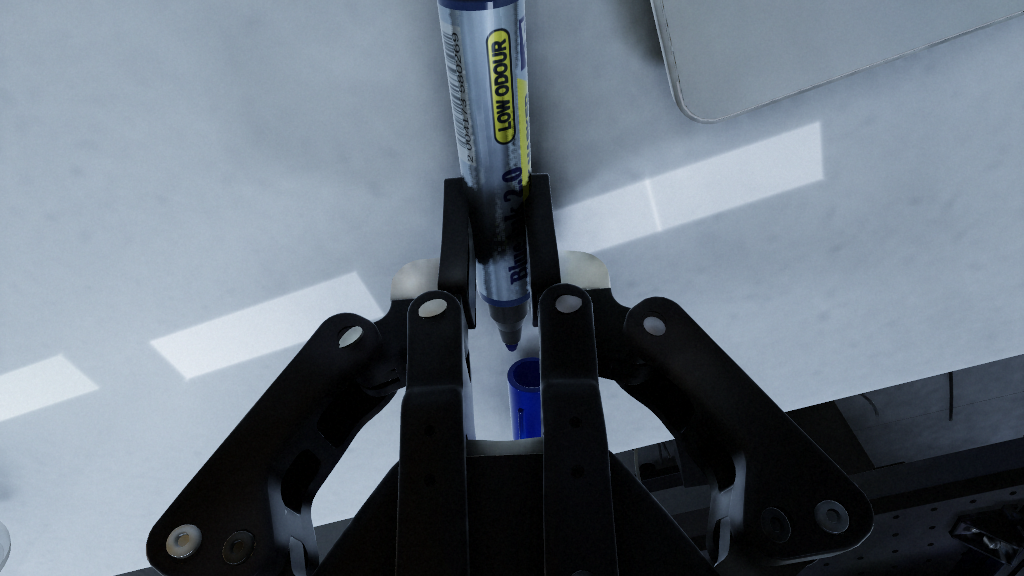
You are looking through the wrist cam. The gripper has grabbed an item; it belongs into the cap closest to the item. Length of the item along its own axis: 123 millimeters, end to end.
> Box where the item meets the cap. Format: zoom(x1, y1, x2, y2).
zoom(440, 290, 570, 420)
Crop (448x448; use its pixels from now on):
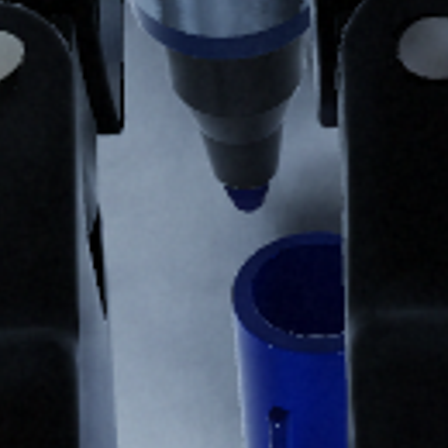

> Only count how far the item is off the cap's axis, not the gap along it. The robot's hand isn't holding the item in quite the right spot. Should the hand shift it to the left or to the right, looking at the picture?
It should shift it to the right.

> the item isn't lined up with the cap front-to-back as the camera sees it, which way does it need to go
forward, toward the camera

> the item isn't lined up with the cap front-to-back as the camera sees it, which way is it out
back, away from the camera

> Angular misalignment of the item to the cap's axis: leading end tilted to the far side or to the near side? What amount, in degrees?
far side, 8 degrees

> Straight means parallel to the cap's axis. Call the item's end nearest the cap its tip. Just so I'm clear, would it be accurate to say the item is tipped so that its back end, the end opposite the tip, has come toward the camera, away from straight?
Yes

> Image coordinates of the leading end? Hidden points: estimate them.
[249, 209]

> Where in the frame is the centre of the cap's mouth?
[317, 289]

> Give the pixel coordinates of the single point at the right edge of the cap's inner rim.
[383, 286]

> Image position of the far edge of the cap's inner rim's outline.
[314, 243]

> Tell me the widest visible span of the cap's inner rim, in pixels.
131 px

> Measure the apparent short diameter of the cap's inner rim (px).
94 px

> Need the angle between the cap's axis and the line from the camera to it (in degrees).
45 degrees

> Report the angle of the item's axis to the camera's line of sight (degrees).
40 degrees

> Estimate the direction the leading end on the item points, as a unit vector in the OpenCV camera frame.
[0.06, 0.72, 0.69]

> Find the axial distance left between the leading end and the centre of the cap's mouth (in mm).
9.3 mm

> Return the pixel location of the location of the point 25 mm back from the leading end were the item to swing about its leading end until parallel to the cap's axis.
[237, 12]
